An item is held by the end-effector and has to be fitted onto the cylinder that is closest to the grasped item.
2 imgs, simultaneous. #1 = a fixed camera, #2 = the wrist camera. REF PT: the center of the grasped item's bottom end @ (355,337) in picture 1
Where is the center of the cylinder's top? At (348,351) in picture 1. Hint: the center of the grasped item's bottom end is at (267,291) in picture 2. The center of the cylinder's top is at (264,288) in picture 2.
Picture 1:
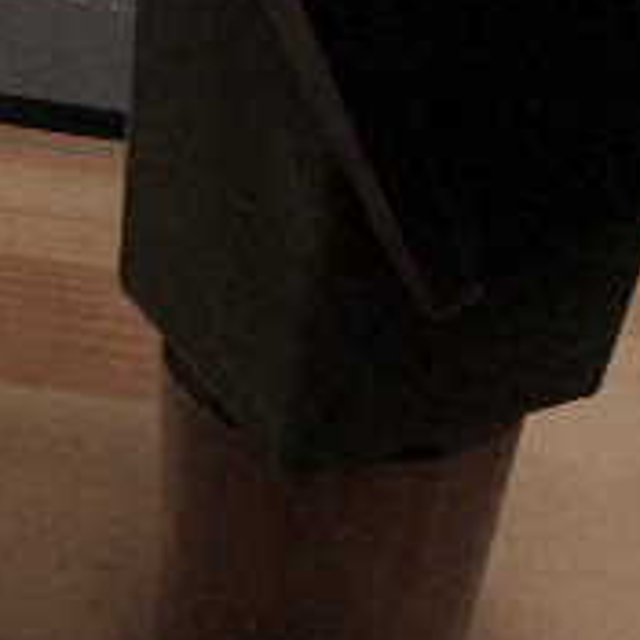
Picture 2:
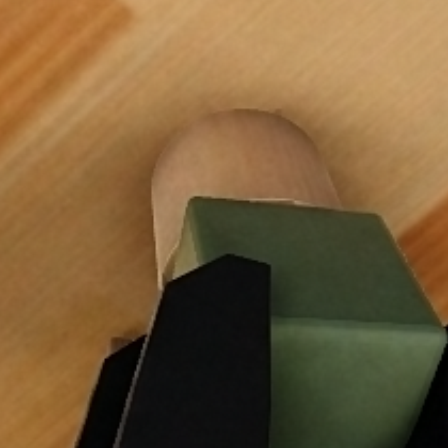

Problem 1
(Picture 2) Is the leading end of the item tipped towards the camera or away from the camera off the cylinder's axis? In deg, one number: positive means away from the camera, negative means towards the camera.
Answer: 0
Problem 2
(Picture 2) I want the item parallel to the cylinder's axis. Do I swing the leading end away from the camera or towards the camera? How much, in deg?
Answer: 0 degrees
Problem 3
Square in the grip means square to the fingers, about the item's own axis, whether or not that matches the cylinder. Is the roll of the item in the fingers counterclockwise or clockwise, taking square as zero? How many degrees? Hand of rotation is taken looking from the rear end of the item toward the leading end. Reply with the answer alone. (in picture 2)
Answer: counterclockwise, 11 degrees
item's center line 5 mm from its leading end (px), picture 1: (366,280)
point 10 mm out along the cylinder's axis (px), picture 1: (366,232)
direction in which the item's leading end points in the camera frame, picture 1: [-0.15, 0.82, 0.55]
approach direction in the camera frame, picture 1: [-0.13, 0.83, 0.54]
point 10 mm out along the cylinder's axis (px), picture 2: (275,332)
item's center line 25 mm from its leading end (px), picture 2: (304,413)
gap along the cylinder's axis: 1.2 mm
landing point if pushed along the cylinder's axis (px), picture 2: (266,286)
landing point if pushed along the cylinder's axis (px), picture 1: (353,351)
